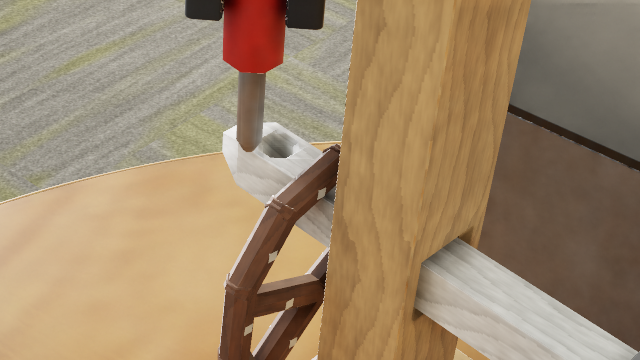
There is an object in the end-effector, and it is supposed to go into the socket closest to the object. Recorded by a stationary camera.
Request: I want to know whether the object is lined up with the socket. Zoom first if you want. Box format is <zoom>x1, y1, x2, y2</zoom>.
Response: <zoom>160, 20, 360, 220</zoom>
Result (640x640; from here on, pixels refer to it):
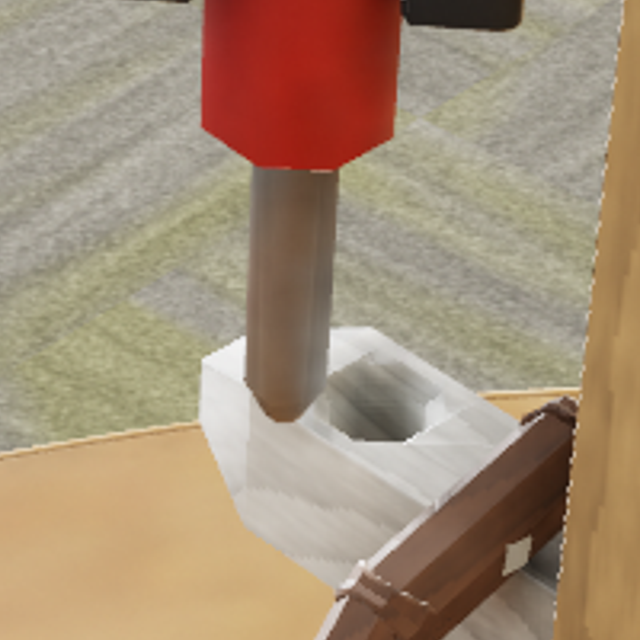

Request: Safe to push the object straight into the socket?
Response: Not yet. Tilt the object's top 4° away from the viewer, pivoting on its bottom. Move the object 7 mm to the right and 5 mm away from the viewer. Then guide it straight in.

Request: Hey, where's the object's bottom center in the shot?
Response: [283, 413]

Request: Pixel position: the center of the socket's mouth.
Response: [379, 402]

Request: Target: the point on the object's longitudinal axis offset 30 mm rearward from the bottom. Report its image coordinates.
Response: [299, 79]

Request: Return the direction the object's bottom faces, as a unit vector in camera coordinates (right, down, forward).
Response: [-0.08, 0.73, 0.68]

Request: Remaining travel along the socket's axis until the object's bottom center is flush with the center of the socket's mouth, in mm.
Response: 2 mm

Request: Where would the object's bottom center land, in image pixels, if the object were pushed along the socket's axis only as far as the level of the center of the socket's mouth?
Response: [282, 434]
